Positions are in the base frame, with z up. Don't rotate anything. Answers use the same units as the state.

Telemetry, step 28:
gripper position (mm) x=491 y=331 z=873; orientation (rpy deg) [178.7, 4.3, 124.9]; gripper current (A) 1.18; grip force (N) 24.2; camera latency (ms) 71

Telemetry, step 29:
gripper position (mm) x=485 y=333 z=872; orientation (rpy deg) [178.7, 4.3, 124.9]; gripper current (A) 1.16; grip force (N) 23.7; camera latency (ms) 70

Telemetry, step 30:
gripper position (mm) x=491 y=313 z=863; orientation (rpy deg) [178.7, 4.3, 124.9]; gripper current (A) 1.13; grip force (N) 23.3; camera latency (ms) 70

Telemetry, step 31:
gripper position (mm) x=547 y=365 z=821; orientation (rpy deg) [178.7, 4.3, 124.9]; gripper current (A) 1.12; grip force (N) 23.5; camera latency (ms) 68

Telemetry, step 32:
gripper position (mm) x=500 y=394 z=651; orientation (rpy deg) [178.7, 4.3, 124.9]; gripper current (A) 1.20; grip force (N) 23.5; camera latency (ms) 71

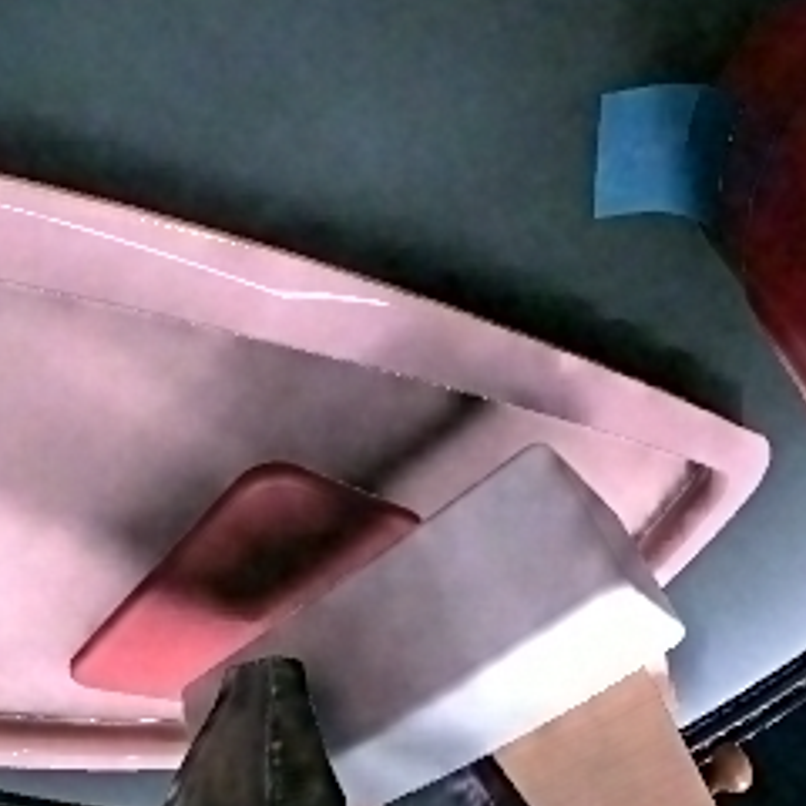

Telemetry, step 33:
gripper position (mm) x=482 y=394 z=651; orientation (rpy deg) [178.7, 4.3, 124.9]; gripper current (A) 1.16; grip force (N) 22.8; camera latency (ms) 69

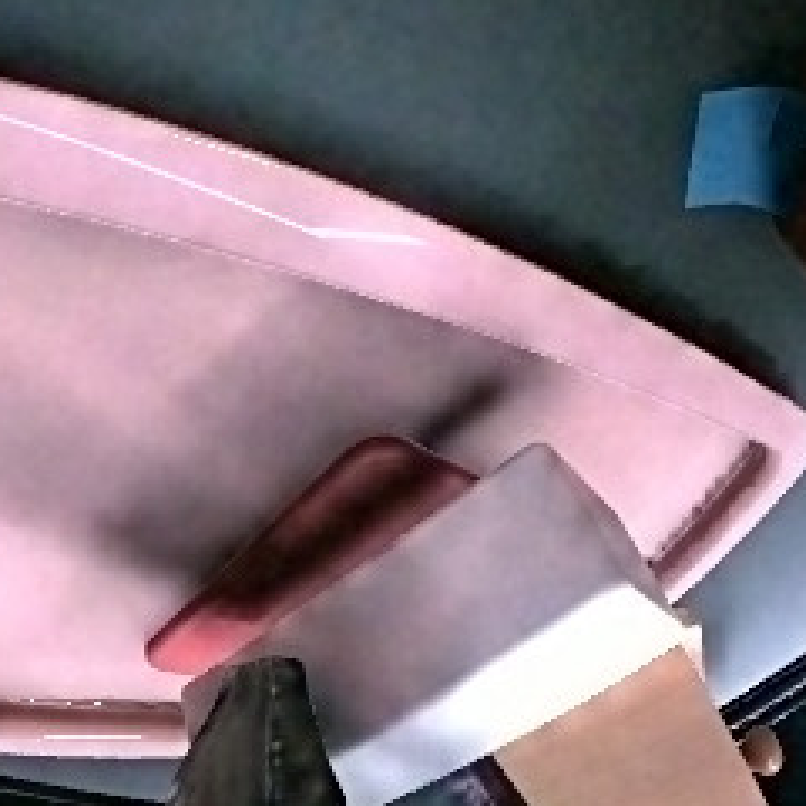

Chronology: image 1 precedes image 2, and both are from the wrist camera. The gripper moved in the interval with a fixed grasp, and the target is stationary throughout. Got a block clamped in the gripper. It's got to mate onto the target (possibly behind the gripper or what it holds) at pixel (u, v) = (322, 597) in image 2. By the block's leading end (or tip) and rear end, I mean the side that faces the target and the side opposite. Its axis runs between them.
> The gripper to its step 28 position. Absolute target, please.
x=491 y=331 z=873
